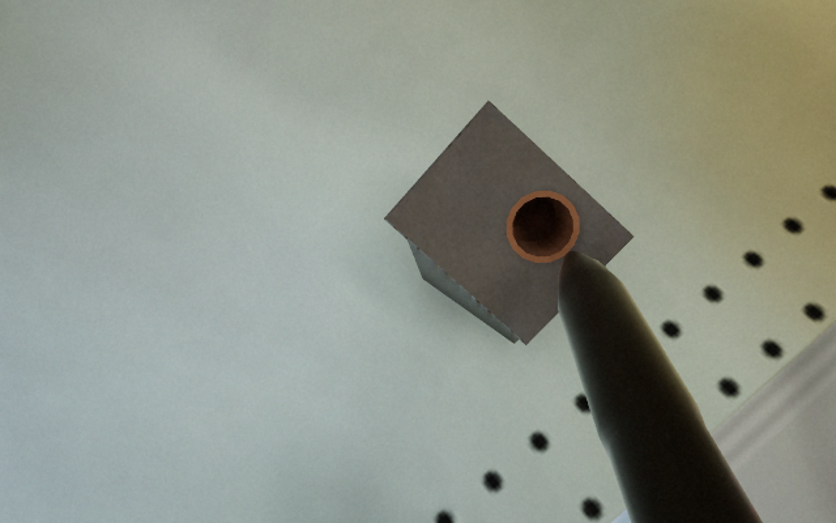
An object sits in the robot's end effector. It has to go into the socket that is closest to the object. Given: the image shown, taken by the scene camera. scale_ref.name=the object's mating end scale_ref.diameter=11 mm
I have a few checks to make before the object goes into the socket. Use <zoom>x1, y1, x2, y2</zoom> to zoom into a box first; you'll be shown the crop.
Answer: <zoom>480, 170, 690, 380</zoom>
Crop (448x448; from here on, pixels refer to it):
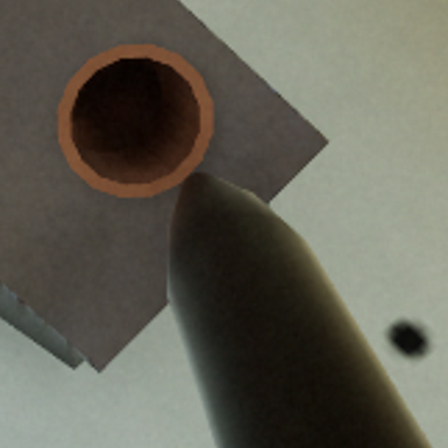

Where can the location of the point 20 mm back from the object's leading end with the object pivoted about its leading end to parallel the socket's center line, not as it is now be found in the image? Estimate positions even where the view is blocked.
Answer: (257, 239)

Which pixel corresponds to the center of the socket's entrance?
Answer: (135, 121)

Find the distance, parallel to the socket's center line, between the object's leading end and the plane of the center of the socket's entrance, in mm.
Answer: Unclear when looking along the axis: about 12 to 26 mm. A side view would help.

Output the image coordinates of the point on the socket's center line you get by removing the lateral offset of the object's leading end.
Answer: (167, 148)

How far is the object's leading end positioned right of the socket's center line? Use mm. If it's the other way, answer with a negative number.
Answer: 2.9

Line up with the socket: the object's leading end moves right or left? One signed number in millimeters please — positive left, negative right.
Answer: 2.9

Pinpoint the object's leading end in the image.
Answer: (198, 188)

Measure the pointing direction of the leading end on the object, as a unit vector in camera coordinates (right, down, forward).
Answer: [0.06, -0.39, 0.92]

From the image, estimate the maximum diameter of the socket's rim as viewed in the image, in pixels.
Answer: 132

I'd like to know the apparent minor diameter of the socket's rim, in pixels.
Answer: 124

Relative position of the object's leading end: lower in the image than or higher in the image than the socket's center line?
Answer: Lower

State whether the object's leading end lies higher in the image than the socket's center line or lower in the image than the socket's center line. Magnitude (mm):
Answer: 3.6 mm lower

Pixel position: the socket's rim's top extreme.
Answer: (137, 56)

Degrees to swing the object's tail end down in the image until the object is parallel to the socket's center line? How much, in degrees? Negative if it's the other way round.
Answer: -12

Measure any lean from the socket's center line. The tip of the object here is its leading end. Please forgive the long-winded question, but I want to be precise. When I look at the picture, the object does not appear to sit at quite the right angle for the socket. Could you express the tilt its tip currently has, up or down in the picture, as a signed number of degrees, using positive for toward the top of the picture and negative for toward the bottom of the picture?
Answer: +12°

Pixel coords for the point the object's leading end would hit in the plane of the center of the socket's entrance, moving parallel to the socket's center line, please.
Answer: (162, 156)
